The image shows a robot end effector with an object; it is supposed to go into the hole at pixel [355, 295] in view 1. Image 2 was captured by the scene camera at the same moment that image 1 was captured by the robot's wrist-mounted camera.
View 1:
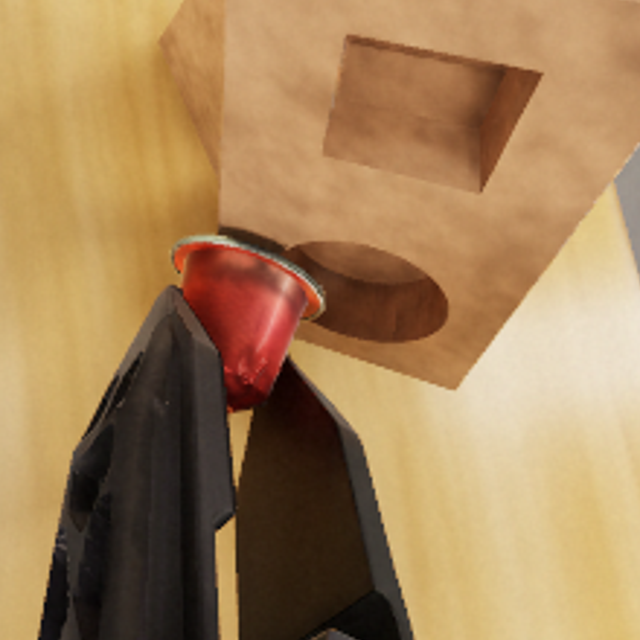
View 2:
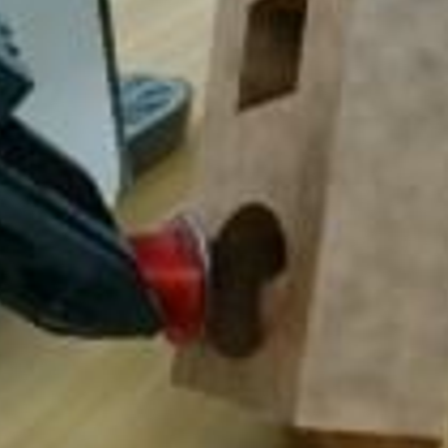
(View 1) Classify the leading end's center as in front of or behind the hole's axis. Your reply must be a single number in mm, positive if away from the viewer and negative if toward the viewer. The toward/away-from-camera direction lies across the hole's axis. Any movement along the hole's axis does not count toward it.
0.4

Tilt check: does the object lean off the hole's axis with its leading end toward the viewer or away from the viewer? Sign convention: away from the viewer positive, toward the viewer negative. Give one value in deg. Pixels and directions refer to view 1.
-7

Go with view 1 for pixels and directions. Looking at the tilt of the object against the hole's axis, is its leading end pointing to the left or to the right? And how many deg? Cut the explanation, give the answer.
0 degrees
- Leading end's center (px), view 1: [246, 277]
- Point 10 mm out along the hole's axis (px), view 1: [348, 336]
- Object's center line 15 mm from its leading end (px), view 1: [226, 340]
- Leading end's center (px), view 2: [182, 280]
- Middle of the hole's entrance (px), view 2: [240, 282]
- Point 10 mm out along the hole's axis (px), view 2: [202, 278]
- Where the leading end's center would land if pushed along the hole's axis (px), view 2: [195, 281]
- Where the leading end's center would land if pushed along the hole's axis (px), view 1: [250, 263]
